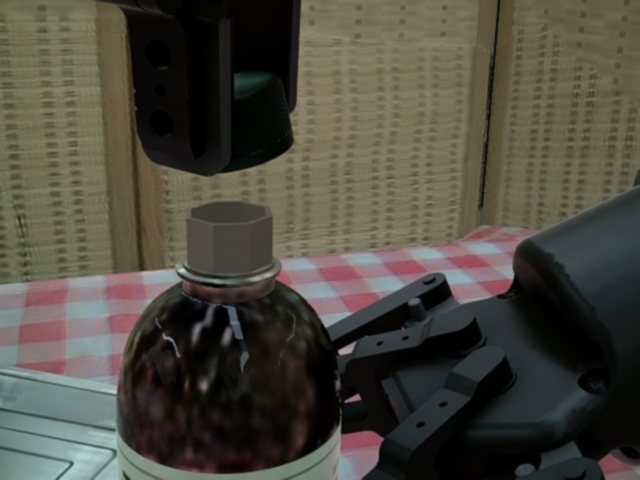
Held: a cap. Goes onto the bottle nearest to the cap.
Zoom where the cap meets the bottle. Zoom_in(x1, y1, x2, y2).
zoom_in(170, 60, 370, 260)
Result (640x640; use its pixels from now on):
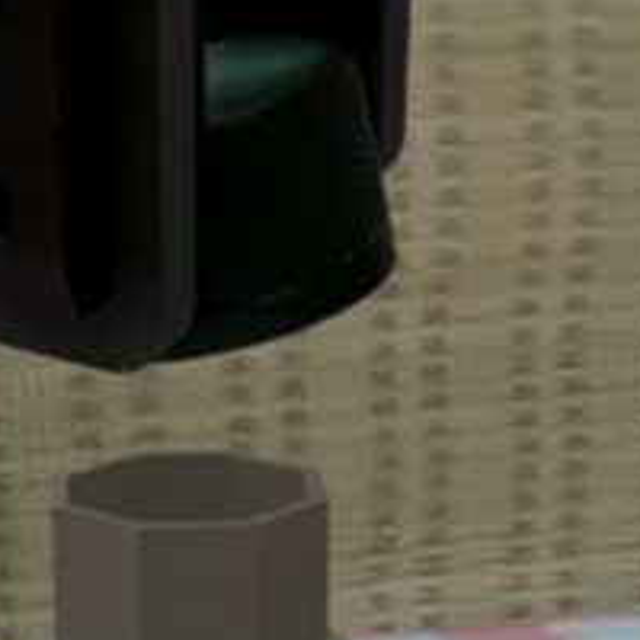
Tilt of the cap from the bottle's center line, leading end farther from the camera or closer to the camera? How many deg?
6 deg farther
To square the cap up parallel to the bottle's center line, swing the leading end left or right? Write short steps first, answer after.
Leading end at [219, 294]
10 mm back along its center line: [191, 177]
If it were straight, that would be at [218, 171]
The difference has a component of 27.6 px left
At about 12.57 px/mm, that's 27.6 / 12.57 = 2.2 mm
Its tail end leans asin(2.2 / 10) = 13° that way, so its leading end points right
So: left
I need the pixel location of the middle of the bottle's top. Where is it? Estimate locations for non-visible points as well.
[187, 486]
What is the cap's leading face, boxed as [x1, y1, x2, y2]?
[41, 228, 398, 366]
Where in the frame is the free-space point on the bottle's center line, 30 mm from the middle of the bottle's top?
[182, 128]
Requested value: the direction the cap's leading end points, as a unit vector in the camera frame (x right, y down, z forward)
[0.19, 0.89, 0.42]
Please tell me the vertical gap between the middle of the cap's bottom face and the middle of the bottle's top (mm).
16.8
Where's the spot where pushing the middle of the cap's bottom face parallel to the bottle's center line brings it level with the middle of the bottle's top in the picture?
[221, 493]
